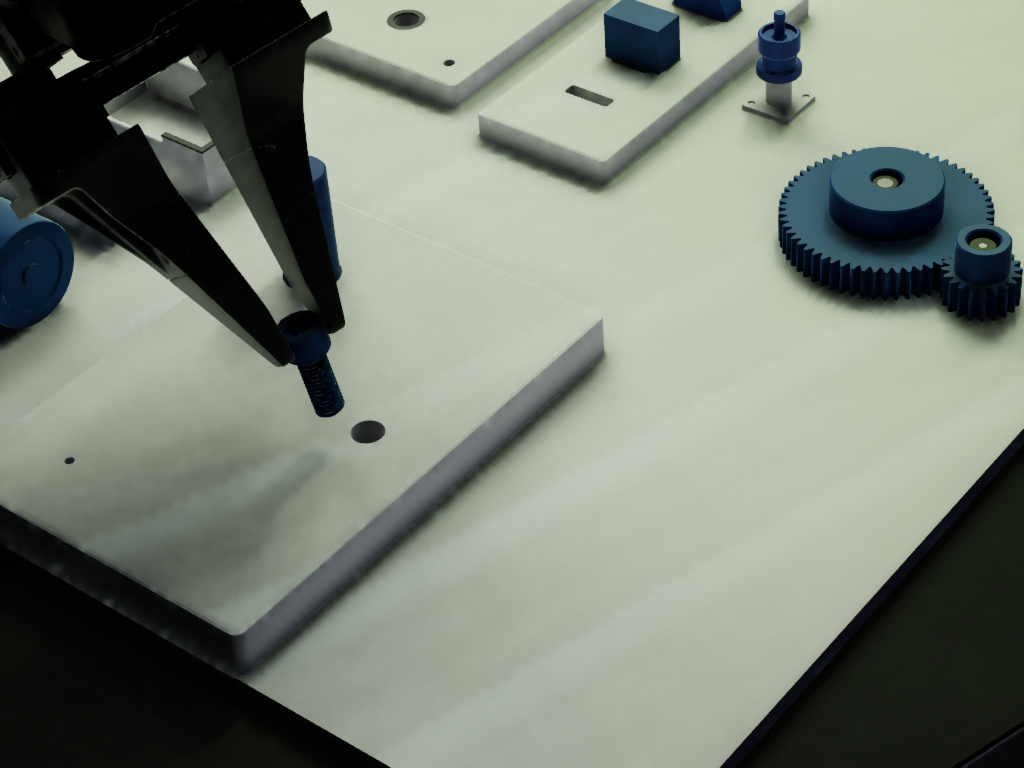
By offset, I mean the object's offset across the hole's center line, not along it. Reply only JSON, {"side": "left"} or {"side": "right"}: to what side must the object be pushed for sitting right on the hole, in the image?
{"side": "right"}
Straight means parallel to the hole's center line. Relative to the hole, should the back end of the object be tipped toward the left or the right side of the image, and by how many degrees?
Toward the right side, 10 degrees
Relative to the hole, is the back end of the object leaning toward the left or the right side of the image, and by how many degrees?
Toward the left side, 10 degrees
